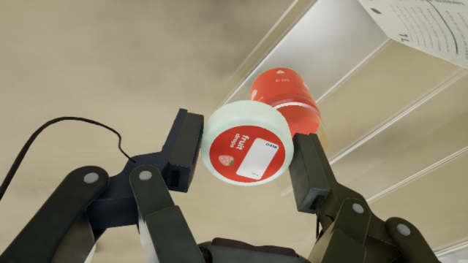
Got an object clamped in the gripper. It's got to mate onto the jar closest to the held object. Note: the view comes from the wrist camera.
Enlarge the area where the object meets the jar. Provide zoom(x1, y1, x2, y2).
zoom(110, 0, 360, 250)
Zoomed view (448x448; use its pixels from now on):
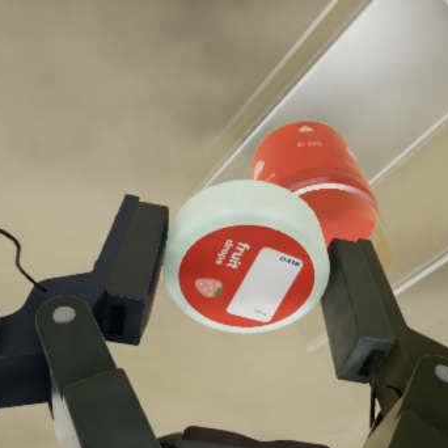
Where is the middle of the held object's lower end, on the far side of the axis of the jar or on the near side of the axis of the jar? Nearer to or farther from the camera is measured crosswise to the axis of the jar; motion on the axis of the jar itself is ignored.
Near side
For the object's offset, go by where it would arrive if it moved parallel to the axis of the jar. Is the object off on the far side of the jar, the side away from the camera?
No
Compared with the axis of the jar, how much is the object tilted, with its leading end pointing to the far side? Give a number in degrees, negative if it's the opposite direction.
+1.3
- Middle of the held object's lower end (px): [244, 247]
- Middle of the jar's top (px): [328, 264]
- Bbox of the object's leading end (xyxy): [168, 178, 322, 302]
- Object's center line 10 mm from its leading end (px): [245, 264]
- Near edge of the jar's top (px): [323, 213]
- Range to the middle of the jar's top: 16.3 cm
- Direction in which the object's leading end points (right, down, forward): [0.03, -0.58, 0.81]
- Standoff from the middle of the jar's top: 3.1 mm
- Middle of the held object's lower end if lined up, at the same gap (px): [329, 270]
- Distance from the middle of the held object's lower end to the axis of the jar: 33.8 mm
